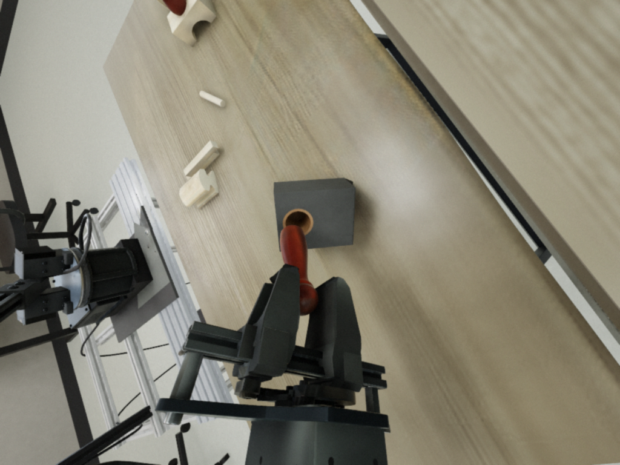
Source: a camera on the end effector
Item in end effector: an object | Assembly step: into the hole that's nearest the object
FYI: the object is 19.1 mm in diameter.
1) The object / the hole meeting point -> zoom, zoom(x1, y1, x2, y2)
zoom(220, 180, 340, 300)
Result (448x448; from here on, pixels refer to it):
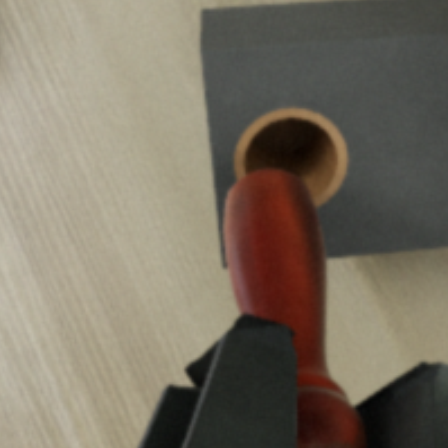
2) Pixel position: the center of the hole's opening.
[291, 162]
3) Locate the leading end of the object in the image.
[268, 203]
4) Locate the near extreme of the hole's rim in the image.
[283, 118]
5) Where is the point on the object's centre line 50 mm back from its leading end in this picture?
[294, 379]
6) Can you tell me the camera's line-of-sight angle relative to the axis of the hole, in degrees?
23°
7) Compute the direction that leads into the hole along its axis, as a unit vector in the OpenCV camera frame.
[-0.13, -0.42, 0.90]
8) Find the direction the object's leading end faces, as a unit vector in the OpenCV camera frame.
[-0.14, -0.55, 0.82]
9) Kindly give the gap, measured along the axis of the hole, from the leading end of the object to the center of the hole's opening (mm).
19.4 mm
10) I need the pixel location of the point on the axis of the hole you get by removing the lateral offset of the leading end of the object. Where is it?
[299, 198]
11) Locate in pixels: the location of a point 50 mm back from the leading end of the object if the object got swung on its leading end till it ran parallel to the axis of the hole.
[288, 340]
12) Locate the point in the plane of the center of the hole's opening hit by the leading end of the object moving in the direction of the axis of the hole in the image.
[263, 167]
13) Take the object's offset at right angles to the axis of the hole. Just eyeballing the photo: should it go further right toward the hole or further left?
It should go further right.
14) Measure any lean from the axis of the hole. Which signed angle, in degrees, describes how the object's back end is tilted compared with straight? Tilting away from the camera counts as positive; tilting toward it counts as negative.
+9°
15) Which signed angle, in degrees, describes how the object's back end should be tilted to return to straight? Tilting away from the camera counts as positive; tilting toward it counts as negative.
-9°
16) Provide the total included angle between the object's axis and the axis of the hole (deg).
9°
